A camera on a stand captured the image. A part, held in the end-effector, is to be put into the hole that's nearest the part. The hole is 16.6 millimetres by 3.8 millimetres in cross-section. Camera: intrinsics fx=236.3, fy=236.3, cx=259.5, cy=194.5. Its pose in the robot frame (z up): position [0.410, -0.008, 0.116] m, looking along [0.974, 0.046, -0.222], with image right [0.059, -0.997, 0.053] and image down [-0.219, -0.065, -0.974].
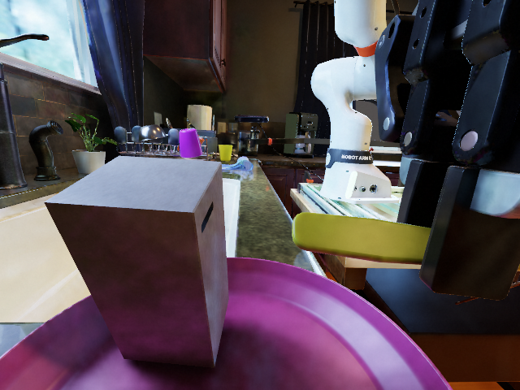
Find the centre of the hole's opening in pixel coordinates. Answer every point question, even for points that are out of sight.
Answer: (207, 216)
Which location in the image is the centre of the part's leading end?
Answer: (292, 228)
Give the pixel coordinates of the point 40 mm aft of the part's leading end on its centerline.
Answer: (408, 244)
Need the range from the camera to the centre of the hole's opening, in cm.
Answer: 9.1 cm
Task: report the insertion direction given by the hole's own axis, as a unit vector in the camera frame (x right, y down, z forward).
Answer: [-1.00, -0.06, 0.05]
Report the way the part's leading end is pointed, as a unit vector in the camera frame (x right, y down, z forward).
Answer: [-0.99, -0.13, 0.02]
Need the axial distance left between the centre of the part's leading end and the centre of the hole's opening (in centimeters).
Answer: 3.11 cm
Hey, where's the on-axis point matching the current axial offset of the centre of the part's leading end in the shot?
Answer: (291, 222)
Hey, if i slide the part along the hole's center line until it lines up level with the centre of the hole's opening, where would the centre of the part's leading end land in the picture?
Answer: (203, 222)
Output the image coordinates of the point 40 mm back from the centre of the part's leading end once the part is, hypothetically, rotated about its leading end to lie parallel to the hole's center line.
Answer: (410, 237)
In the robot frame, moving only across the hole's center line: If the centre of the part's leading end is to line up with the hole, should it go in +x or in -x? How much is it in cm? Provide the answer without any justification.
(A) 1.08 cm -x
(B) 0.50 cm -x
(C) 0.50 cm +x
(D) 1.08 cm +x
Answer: C
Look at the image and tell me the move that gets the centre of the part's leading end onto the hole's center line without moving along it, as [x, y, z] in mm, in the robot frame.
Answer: [5.0, 0.0, 0.7]
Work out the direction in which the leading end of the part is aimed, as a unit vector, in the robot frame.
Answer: [-0.01, 1.00, 0.07]
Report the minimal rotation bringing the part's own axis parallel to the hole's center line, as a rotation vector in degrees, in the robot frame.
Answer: [-4, 0, 0]
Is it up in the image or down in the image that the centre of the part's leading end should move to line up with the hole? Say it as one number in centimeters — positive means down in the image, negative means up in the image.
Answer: -0.24
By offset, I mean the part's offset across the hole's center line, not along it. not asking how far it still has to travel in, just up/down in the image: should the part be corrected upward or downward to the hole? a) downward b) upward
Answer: b
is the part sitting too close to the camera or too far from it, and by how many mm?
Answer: too close to the camera, 4.5 mm
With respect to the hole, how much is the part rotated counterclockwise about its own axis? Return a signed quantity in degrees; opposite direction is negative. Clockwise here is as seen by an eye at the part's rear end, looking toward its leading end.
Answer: +23
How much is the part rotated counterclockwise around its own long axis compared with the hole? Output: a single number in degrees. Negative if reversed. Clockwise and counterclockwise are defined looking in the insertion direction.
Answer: +23
